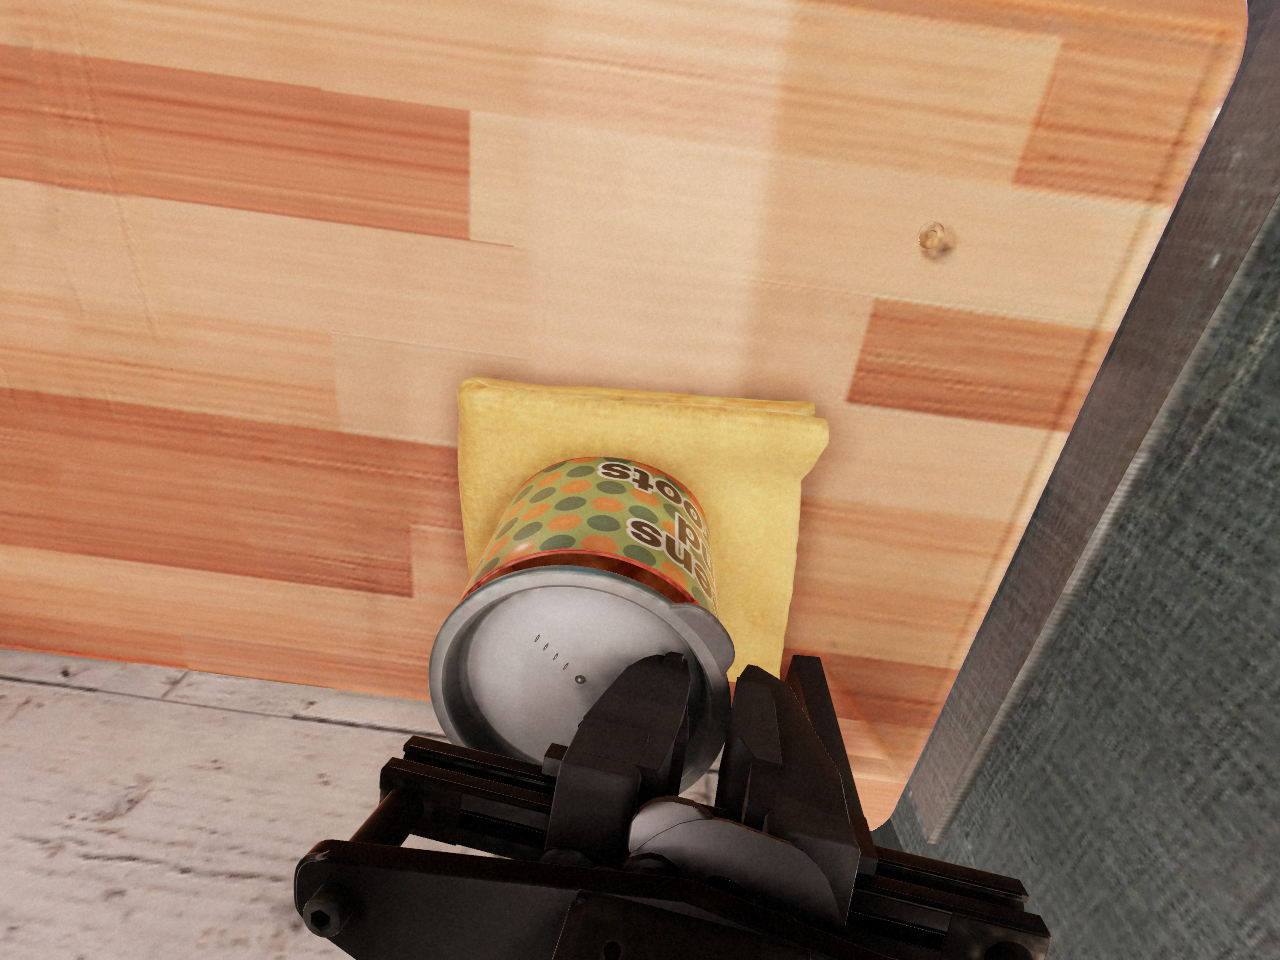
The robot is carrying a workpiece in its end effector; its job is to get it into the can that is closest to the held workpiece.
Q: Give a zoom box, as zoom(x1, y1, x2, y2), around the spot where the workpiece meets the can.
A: zoom(380, 380, 870, 870)
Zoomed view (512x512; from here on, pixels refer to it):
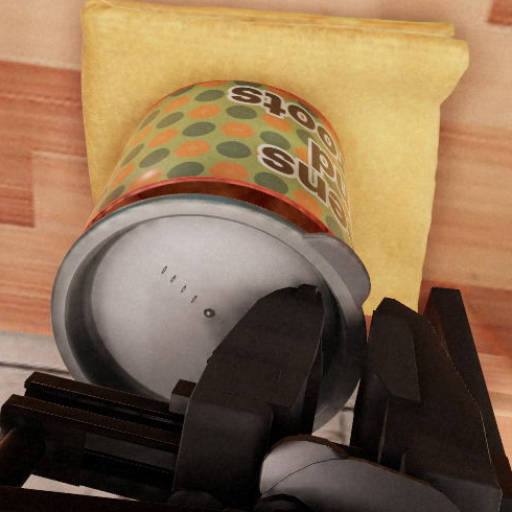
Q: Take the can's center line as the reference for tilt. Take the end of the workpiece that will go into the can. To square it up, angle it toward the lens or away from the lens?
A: Toward the lens
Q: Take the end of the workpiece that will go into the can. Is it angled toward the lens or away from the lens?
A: Away from the lens
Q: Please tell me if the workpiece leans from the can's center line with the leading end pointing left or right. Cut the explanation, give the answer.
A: right
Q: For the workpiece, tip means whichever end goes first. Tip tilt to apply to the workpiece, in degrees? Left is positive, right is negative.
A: +4°
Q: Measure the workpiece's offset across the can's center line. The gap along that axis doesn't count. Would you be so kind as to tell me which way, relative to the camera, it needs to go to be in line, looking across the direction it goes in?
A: Toward the camera
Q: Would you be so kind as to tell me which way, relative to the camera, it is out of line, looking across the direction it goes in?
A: Away from the camera
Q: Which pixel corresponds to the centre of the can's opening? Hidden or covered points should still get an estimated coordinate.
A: (212, 300)
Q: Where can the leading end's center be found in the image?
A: (211, 316)
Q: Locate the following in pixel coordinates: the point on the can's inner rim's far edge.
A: (194, 396)
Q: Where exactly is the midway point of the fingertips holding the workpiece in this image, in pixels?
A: (340, 345)
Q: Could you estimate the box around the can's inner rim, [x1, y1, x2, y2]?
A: [72, 182, 352, 398]
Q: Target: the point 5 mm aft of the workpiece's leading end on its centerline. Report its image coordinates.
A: (206, 332)
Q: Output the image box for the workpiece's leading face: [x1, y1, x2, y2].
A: [85, 204, 341, 414]
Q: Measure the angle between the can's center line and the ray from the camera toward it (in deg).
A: 43°
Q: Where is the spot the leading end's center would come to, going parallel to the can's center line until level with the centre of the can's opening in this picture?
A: (212, 306)
